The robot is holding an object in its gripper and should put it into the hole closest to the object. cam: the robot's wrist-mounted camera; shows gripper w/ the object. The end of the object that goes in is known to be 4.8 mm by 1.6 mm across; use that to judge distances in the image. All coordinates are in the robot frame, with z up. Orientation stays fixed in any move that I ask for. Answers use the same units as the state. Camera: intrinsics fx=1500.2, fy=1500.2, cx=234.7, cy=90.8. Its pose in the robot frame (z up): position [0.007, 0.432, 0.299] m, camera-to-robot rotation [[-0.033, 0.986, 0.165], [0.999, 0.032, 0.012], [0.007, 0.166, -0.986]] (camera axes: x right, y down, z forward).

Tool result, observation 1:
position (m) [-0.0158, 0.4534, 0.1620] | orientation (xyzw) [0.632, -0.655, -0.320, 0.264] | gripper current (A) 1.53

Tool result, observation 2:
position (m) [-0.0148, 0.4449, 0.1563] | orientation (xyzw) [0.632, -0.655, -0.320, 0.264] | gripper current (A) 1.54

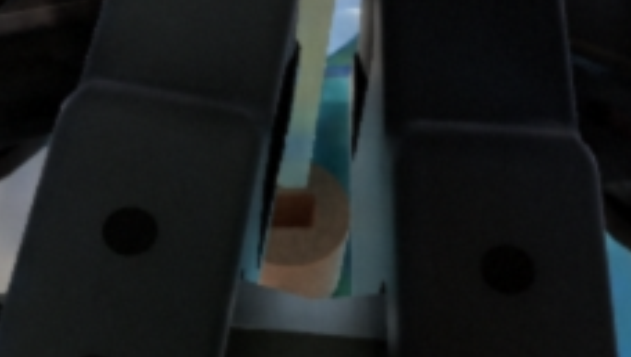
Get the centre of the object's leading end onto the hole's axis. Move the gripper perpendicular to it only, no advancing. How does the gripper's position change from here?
[0.0014, -0.0003, 0.0013]
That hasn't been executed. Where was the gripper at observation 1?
[-0.0158, 0.4534, 0.1620]
